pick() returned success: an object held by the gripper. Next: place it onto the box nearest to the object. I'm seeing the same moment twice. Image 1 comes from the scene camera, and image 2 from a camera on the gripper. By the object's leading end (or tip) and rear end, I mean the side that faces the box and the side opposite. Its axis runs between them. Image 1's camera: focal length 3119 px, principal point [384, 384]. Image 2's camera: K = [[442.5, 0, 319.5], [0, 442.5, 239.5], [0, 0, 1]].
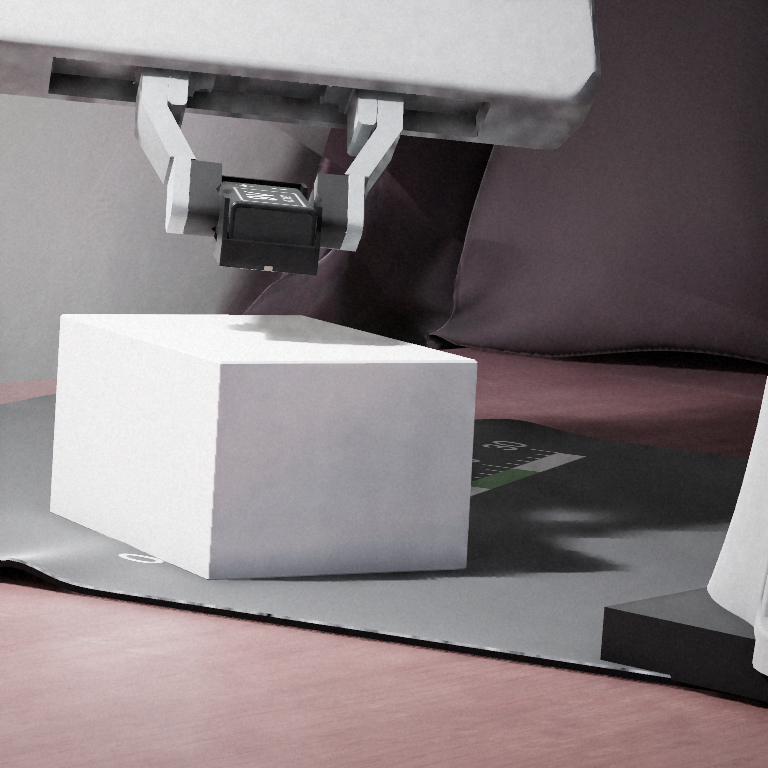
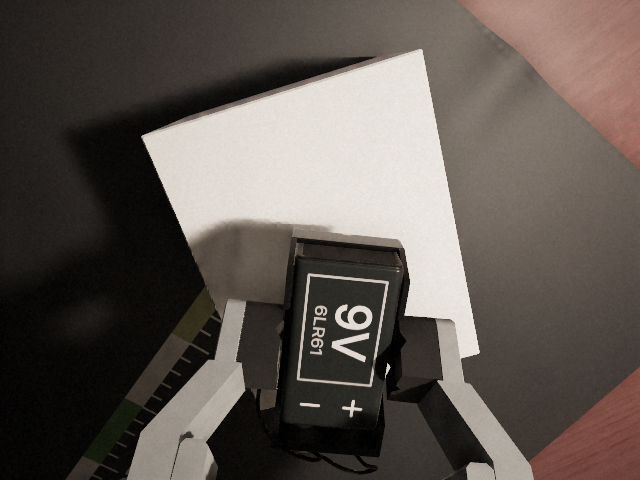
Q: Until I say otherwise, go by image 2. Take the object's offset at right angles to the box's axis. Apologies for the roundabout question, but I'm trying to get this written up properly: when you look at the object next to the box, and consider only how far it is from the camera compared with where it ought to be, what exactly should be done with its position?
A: Move it closer to the camera
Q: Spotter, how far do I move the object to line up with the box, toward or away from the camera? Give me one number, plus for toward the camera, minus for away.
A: +11.1 mm
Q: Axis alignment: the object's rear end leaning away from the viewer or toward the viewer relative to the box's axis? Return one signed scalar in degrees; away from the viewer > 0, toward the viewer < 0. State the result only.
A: -4
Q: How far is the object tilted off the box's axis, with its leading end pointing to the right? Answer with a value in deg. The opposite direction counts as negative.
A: 1
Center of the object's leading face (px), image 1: [259, 256]
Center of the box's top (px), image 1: [263, 336]
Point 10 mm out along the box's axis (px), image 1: [266, 303]
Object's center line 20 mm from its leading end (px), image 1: [266, 191]
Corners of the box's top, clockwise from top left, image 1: [58, 313], [302, 314], [479, 360], [219, 361]
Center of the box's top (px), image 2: [328, 257]
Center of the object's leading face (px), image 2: [334, 324]
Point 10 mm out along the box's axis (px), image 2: [330, 270]
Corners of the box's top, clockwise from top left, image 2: [138, 135], [423, 46], [481, 355], [259, 412]
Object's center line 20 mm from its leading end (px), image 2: [337, 363]
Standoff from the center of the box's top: 22.6 mm
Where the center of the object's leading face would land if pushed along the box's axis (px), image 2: [330, 287]
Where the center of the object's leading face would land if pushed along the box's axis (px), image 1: [254, 331]
